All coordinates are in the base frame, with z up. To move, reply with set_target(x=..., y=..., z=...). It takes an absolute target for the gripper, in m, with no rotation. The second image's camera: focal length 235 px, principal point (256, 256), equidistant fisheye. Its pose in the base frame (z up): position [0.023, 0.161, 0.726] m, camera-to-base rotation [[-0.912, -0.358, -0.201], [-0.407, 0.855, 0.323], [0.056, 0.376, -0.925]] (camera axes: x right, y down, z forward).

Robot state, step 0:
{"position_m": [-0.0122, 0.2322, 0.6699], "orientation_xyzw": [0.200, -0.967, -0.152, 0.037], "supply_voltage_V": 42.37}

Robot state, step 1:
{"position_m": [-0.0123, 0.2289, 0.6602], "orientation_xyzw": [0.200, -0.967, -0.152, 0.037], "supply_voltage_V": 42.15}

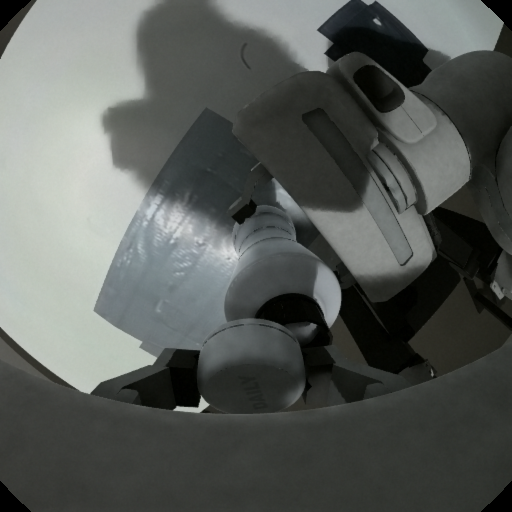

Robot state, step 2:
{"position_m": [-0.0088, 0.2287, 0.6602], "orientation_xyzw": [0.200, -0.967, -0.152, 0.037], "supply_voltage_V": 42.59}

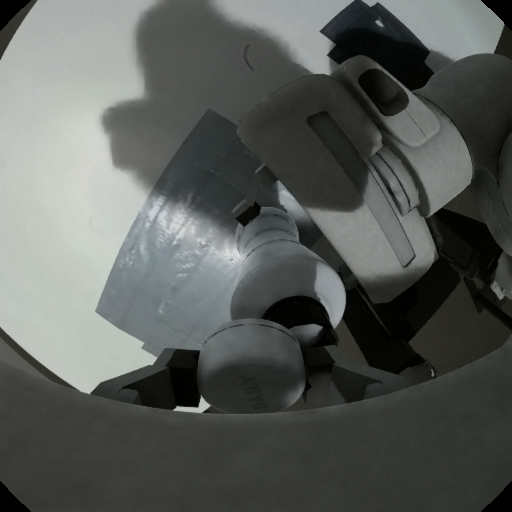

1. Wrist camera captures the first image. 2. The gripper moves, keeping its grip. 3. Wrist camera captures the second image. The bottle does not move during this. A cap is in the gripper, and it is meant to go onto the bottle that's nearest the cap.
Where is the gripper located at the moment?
[-0.0088, 0.2287, 0.6602]

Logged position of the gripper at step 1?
[-0.0123, 0.2289, 0.6602]
